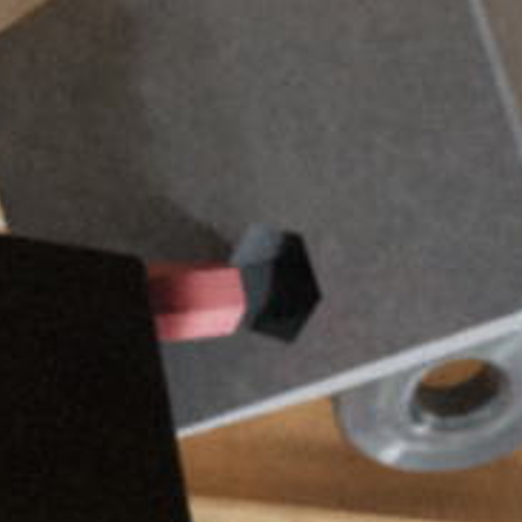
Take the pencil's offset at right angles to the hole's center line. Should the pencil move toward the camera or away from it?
toward

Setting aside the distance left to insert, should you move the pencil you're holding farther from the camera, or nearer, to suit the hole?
Nearer

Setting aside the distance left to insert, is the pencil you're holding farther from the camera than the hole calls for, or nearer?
Farther

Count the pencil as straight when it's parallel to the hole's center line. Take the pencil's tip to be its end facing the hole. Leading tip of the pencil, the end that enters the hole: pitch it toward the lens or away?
Away

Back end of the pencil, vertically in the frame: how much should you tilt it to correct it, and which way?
6°, down
